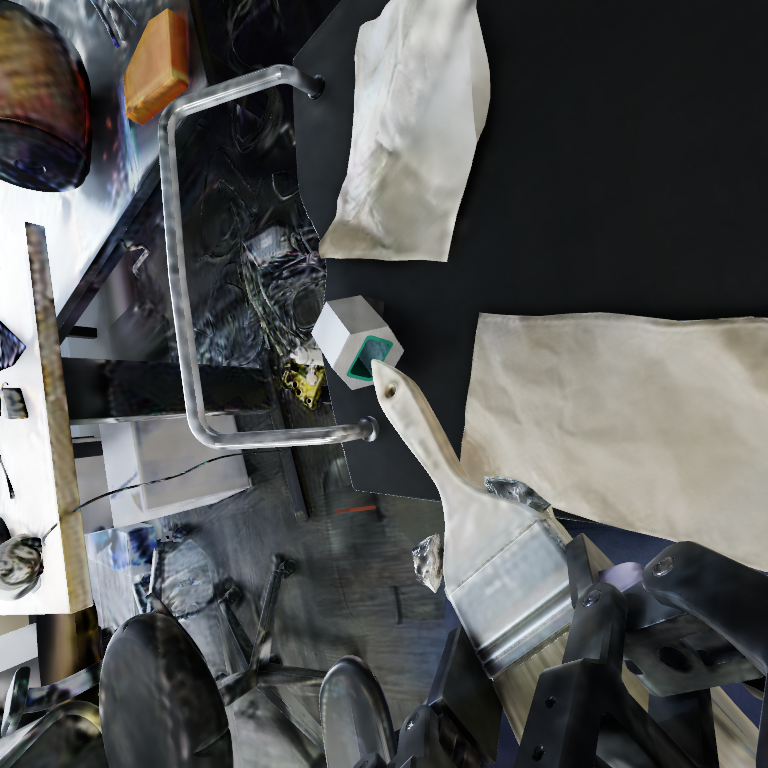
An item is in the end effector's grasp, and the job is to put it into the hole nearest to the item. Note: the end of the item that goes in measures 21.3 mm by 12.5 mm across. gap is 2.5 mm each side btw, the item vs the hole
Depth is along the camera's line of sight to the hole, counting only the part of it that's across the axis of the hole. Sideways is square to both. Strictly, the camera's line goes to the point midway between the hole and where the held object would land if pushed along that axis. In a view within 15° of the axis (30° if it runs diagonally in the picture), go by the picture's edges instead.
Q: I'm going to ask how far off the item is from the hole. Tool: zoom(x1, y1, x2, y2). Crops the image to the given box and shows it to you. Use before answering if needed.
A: zoom(290, 300, 460, 470)
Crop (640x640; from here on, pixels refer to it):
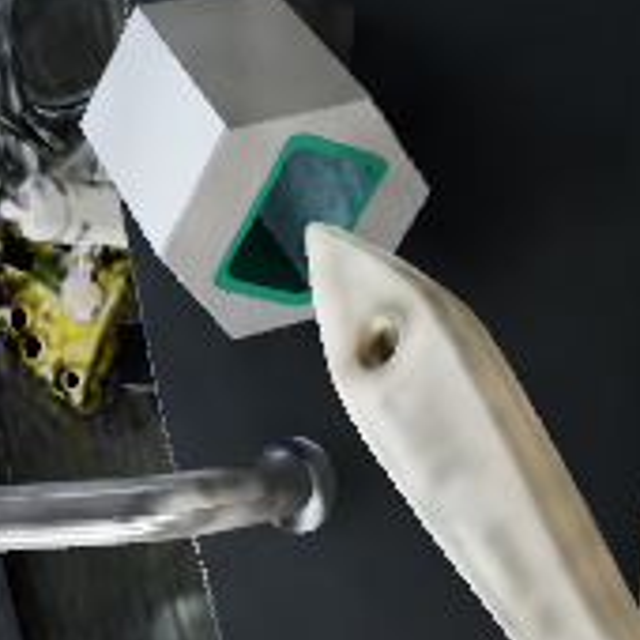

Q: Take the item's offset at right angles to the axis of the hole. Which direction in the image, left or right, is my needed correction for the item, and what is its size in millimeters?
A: Left, 3.0 mm

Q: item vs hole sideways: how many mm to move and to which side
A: 3.0 mm, left

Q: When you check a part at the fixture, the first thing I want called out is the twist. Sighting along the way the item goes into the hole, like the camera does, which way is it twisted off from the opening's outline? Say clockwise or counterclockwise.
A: clockwise

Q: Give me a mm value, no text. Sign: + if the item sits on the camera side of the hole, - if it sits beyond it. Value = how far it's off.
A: 4.2

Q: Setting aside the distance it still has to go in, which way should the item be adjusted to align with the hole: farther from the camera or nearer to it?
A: Farther

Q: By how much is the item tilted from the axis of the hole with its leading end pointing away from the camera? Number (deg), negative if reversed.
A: -1
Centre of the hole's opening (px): (300, 223)
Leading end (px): (333, 236)
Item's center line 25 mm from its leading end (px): (396, 334)
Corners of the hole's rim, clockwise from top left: (294, 143), (378, 169), (306, 296), (222, 277)
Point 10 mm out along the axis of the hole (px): (324, 256)
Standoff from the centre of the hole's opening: 12.1 mm
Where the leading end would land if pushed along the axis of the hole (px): (303, 196)
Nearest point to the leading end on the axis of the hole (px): (330, 263)
